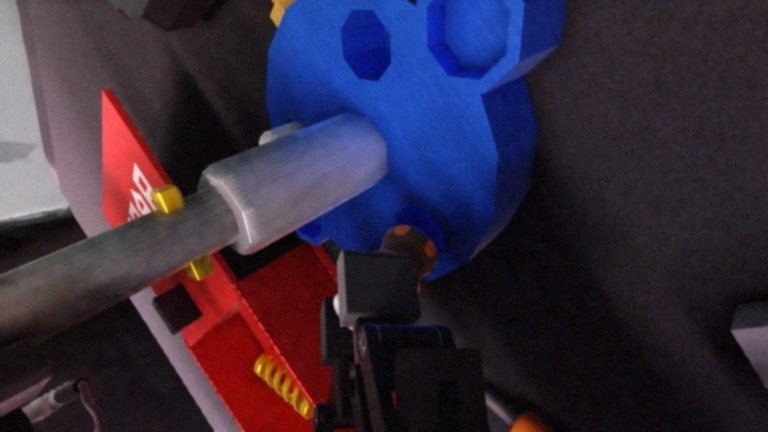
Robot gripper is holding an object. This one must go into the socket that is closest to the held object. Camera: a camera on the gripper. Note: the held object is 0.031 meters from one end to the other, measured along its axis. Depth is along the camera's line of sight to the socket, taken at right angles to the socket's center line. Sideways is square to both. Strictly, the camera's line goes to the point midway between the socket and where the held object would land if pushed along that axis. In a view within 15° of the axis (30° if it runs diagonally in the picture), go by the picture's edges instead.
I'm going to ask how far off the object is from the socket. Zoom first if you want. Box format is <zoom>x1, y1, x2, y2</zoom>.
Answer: <zoom>350, 180, 460, 290</zoom>
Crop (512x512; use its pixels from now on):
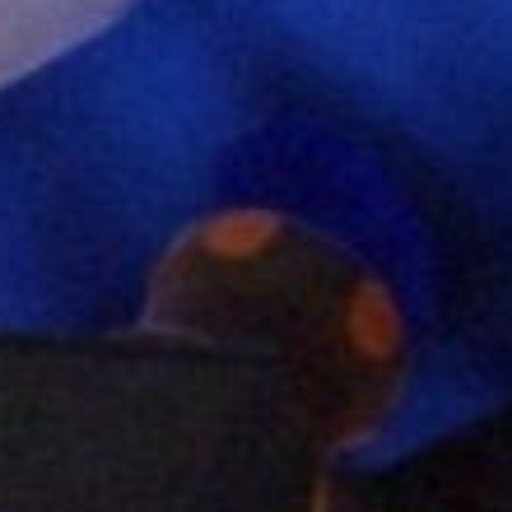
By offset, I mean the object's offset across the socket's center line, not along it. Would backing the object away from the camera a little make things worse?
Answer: No
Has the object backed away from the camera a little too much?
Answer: No
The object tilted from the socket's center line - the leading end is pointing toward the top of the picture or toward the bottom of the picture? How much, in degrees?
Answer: Up, 13°
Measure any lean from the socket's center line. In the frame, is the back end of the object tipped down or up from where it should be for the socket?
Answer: down
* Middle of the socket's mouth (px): (319, 241)
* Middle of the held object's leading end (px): (295, 306)
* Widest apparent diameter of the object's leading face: 269 px
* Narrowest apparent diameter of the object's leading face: 172 px
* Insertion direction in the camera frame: [0.66, -0.42, 0.63]
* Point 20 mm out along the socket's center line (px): (128, 381)
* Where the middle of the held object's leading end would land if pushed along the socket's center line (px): (350, 264)
